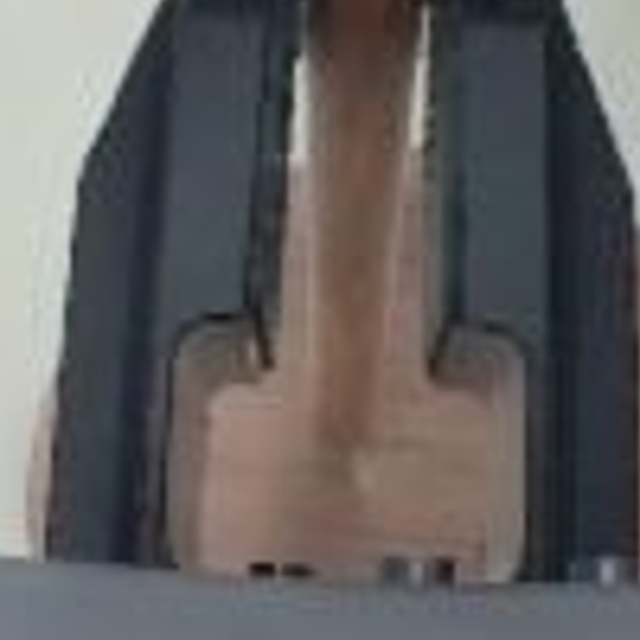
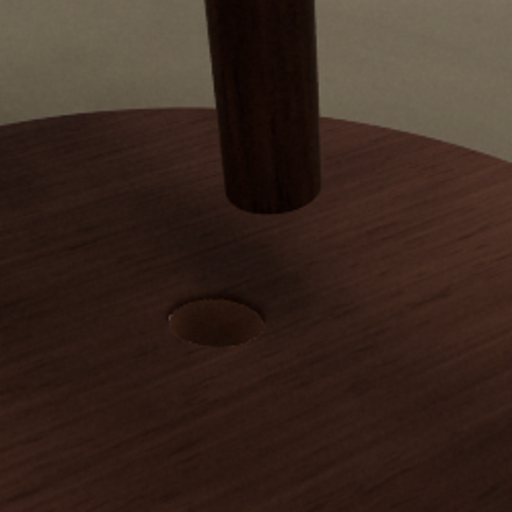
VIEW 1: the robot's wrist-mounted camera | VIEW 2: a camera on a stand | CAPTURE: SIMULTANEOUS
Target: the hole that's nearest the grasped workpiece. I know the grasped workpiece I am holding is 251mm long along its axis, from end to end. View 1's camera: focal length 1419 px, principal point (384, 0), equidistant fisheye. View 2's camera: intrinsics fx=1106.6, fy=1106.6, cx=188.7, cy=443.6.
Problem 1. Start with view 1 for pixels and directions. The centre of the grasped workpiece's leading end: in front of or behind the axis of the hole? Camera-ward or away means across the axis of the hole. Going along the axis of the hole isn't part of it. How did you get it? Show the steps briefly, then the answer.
View 1: leading end at (343, 422), hole at (387, 467)
View 2: leading end at (274, 191), hole at (216, 317)
Let g be the gap along the axis, d the offset away from view 1's camera, and s the offset to the right in view 1
s ≈ -4.7 mm
In view 1 it looks 10.3 mm out along the axis: 0.33 g + 0.94 d + 0.02 s = 10.3
In view 2 it looks 15.8 mm out along the axis: 0.85 g - 0.2 d - 0.49 s = 15.8
Solving: g = 17.1 mm, d = 5.1 mm
Answer: Behind
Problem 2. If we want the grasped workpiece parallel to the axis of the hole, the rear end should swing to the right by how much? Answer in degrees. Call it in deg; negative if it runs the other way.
-7
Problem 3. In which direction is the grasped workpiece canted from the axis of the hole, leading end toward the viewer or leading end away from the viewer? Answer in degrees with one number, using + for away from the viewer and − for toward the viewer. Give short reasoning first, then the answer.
If it were straight, the grasped workpiece would be seen about 22° from end-on
It's seen about 17° from end-on
Its rear end leans 22 - 17 = 5° toward the viewer, so its leading end points away from the viewer
Answer: +5
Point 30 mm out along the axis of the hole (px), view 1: (369, 413)
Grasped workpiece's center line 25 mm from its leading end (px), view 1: (346, 378)
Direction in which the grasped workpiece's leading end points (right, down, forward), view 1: [-0.04, 0.56, 0.83]
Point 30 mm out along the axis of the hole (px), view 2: (225, 94)
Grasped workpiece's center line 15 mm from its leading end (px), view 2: (264, 75)
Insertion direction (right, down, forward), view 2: [-0.02, 0.78, 0.62]
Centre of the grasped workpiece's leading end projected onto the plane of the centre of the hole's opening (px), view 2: (265, 310)
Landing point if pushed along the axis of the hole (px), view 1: (355, 452)
